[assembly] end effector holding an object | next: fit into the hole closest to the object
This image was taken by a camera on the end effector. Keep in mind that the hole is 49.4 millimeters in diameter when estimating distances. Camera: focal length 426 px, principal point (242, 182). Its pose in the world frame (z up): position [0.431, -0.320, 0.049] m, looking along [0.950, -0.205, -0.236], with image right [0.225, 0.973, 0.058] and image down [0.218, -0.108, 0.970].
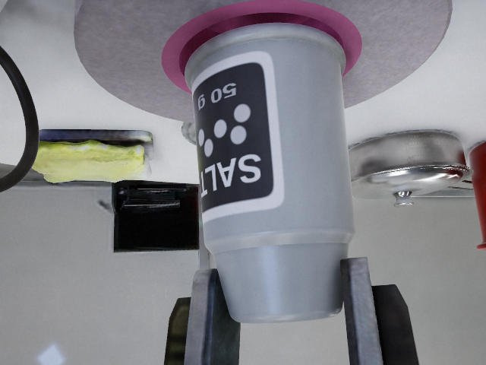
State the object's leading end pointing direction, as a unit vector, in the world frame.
[0.00, -0.01, -1.00]
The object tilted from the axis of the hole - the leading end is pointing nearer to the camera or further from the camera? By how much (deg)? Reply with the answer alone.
0°
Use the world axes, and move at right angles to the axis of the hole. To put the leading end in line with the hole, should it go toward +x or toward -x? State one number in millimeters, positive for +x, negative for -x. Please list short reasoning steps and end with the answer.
Move to the right ≈ -0.8 mm, along [0.14, 0.99, 0.00]
Move further from the camera ≈ 3.4 mm, along [0.99, -0.14, 0.00]
x: -0.8 × 0.14 + 3.4 × 0.99 = 3.3 mm
Answer: 3.3
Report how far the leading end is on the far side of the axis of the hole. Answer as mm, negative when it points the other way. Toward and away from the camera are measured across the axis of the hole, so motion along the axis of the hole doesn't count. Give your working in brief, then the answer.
Leading end at (264, 66), hole at (261, 63)
Gap along the axis ≈ 3.0 mm
Pushed straight in, it lands at (263, 57)
Its miss has a component of 5.8 px nearer to the camera
Scale that way ≈ 1.71 px/mm
Offset = 5.8 / 1.71 = 3.4 mm
Answer: -3.4
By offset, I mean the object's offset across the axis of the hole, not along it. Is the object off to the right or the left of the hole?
It's off to the right.
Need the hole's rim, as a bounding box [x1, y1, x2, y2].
[179, 12, 344, 98]
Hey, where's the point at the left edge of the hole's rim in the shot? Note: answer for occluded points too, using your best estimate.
(180, 71)
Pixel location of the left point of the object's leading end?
(186, 74)
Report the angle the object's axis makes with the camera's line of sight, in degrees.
61°
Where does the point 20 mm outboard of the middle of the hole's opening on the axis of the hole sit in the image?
(265, 125)
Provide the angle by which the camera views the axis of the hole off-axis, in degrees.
61°
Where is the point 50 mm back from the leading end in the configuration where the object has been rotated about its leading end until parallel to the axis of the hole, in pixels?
(277, 237)
